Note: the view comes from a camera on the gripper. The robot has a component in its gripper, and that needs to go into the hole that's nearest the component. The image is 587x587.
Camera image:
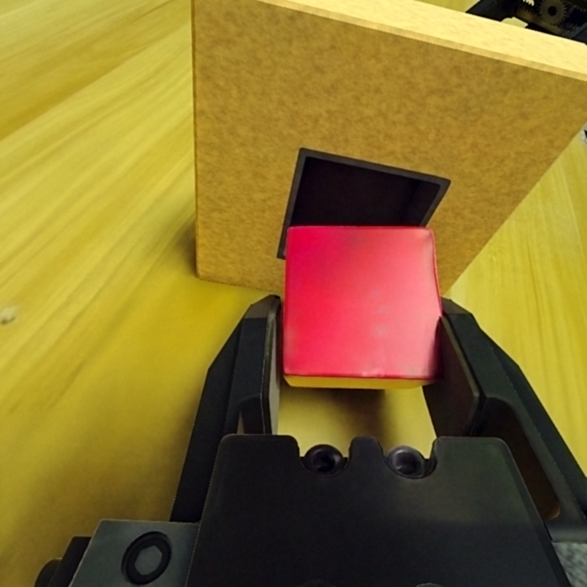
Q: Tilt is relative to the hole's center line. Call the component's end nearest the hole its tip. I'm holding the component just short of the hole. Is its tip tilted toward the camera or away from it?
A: Toward the camera.
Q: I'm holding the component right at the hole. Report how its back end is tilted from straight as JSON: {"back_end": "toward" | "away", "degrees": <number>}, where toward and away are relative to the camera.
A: {"back_end": "away", "degrees": 21}
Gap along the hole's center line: 9.7 mm
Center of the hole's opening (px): (354, 224)
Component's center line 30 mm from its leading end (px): (354, 350)
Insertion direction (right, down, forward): [0.08, -0.79, 0.61]
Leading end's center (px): (352, 254)
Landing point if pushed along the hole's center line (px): (352, 232)
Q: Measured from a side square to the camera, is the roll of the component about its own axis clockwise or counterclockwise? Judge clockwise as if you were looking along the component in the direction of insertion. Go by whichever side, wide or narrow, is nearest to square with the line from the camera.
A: Clockwise
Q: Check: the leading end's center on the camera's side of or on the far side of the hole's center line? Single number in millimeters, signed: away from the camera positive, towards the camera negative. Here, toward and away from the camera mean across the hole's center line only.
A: +3.7
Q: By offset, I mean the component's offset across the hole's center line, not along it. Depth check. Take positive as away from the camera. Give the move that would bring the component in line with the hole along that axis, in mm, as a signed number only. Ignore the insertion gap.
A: -3.7
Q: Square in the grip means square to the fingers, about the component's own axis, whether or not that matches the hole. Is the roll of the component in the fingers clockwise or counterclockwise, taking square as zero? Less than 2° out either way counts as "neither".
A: neither
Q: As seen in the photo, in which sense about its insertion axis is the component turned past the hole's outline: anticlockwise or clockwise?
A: anticlockwise
